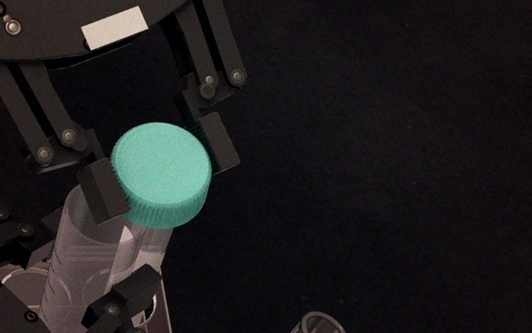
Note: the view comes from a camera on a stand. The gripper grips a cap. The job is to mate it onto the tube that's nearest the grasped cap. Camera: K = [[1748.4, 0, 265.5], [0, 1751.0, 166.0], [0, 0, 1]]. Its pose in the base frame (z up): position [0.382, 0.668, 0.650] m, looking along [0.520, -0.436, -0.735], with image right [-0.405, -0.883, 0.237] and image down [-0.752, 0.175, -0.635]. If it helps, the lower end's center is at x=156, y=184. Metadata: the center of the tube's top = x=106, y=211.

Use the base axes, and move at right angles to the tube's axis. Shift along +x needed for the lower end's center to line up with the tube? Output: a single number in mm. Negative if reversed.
-2.7
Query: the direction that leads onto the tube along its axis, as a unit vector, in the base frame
[0.00, 0.00, -1.00]
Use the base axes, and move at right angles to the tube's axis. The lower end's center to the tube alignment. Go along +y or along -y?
+y
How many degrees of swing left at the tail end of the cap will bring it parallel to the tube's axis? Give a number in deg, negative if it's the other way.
-0.6
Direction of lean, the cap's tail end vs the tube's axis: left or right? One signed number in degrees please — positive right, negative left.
-0.6
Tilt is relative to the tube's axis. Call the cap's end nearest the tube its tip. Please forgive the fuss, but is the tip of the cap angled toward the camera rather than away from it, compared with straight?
No
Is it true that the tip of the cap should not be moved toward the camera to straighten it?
No
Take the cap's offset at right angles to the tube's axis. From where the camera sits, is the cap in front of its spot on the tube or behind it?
behind
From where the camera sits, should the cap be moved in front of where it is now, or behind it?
in front
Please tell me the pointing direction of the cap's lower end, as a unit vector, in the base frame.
[0.12, -0.10, -0.99]
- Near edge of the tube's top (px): x=96, y=244
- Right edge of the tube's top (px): x=148, y=223
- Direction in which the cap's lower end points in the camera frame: [-0.20, 0.52, 0.83]
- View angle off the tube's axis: 39.7°
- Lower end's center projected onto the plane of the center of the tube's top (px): x=152, y=195
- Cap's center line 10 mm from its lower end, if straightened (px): x=161, y=165
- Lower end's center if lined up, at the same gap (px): x=109, y=200
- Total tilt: 9.0°
